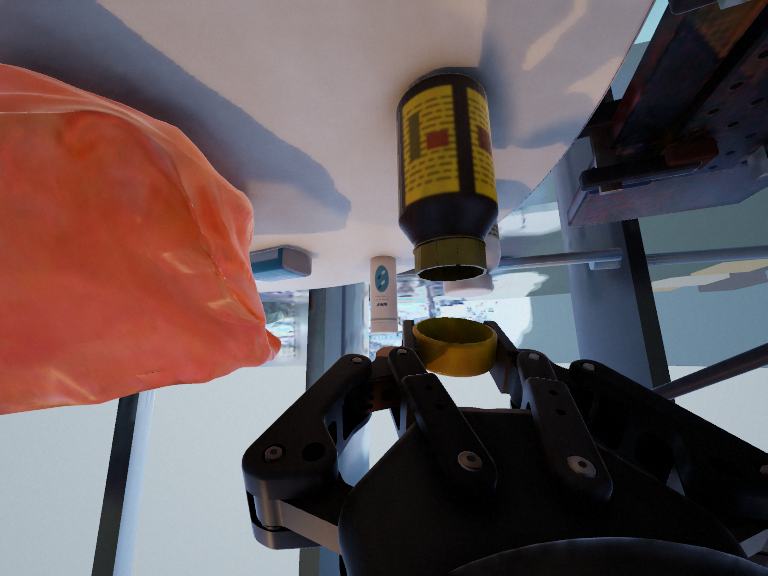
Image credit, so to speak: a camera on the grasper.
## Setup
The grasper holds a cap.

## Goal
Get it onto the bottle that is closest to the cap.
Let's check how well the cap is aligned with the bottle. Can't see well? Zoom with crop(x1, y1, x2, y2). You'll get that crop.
crop(340, 230, 510, 400)
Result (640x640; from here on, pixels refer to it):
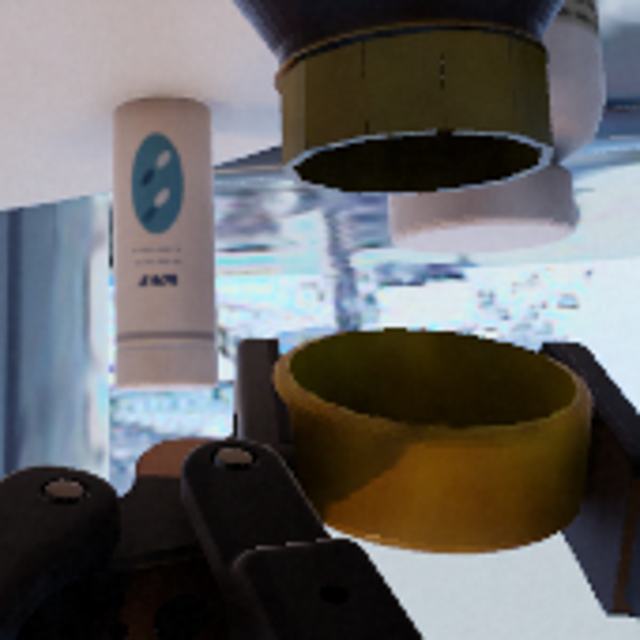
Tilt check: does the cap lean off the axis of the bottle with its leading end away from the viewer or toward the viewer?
Toward
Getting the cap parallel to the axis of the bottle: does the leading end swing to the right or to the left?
Left
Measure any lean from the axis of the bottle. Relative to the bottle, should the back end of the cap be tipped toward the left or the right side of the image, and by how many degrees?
Toward the right side, 7 degrees
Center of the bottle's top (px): [415, 167]
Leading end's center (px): [428, 370]
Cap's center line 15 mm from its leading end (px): [421, 473]
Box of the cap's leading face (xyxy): [273, 322, 593, 433]
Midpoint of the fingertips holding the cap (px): [401, 392]
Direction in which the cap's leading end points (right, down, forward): [0.01, -0.98, -0.22]
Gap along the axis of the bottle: 27 mm
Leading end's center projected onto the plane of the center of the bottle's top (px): [415, 174]
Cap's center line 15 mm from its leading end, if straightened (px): [435, 484]
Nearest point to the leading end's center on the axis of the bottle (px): [428, 368]
